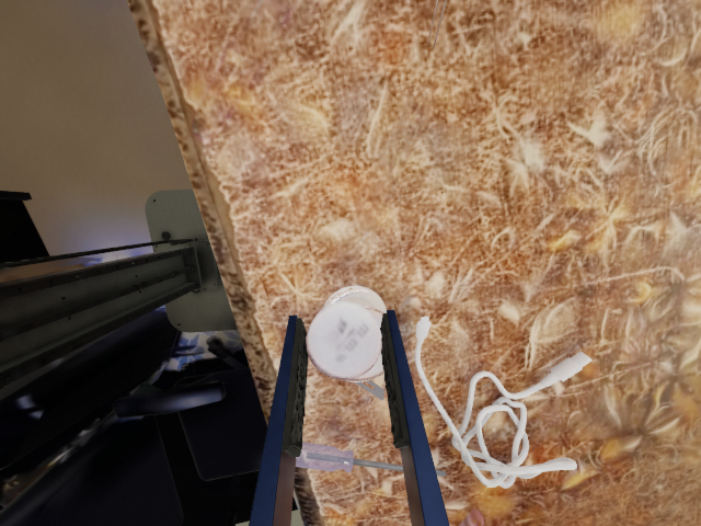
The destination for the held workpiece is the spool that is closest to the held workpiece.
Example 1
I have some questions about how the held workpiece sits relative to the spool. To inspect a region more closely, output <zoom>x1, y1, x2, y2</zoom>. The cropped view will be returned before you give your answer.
<zoom>230, 220, 440, 430</zoom>
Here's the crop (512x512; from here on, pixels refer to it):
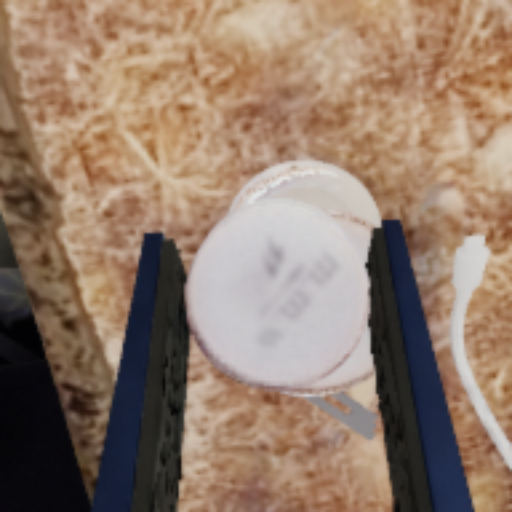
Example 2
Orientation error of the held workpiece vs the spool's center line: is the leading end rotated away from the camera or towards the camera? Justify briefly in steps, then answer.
Leading end at [278, 283]
10 mm back along its center line: [277, 299]
If it were straight, that would be at [279, 307]
The difference has a component of 7.8 px towards the camera
At about 4.35 px/mm, that's 7.8 / 4.35 = 1.8 mm
Its rear end leans asin(1.8 / 10) = 10° that way, so its leading end points away from the camera
Final answer: Away
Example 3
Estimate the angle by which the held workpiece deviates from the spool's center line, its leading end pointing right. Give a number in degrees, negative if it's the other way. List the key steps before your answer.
Leading end at [278, 283]
10 mm back along its center line: [277, 299]
If it were straight, that would be at [279, 307]
The difference has a component of 0.7 px left
At about 4.75 px/mm, that's 0.7 / 4.75 = 0.1 mm
Its rear end leans asin(0.1 / 10) = 1° that way, so its leading end points right
Final answer: +1
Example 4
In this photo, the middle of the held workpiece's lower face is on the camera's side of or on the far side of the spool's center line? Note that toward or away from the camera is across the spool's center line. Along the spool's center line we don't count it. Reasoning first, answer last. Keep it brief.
Leading end at [278, 283], spool at [313, 307]
Gap along the axis ≈ 13.2 mm
Pushed straight on, it lands at [277, 257]
Its miss has a component of 53.2 px towards the camera
Scale that way ≈ 3.65 px/mm
Offset = 53.2 / 3.65 = 14.6 mm
Final answer: Camera's side
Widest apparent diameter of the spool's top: 204 px
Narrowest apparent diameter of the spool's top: 186 px
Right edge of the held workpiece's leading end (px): [363, 275]
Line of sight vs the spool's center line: 31°
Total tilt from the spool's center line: 10°
